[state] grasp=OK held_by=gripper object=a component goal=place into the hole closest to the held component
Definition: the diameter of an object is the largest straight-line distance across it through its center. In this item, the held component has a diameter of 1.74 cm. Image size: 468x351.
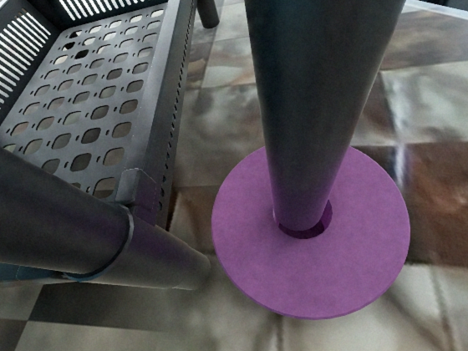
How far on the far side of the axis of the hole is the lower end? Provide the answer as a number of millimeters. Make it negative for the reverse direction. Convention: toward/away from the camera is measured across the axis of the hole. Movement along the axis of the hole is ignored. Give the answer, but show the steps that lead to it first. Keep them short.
Lower end at [297, 207], hole at [301, 210]
Gap along the axis ≈ 3.2 mm
Pushed straight in, it lands at [297, 211]
Its miss has a component of 0.8 px closer to the camera
Scale that way ≈ 2.43 px/mm
Offset = 0.8 / 2.43 = 0.3 mm
Final answer: -0.3
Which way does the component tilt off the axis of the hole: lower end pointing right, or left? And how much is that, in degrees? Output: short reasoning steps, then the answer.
Lower end at [297, 207]
50 mm back along its center line: [311, 83]
If it were straight, that would be at [298, 84]
The difference has a component of 12.8 px right
At about 6.41 px/mm, that's 12.8 / 6.41 = 2.0 mm
Its tail end leans asin(2.0 / 50) = 2° that way, so its lower end points left
Final answer: 2° left
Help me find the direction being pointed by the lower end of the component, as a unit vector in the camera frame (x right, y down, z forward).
[0.13, 0.44, 0.89]
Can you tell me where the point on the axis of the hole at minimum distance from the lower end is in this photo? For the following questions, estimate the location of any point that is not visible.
[302, 207]
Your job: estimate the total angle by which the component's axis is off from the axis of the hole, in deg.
2
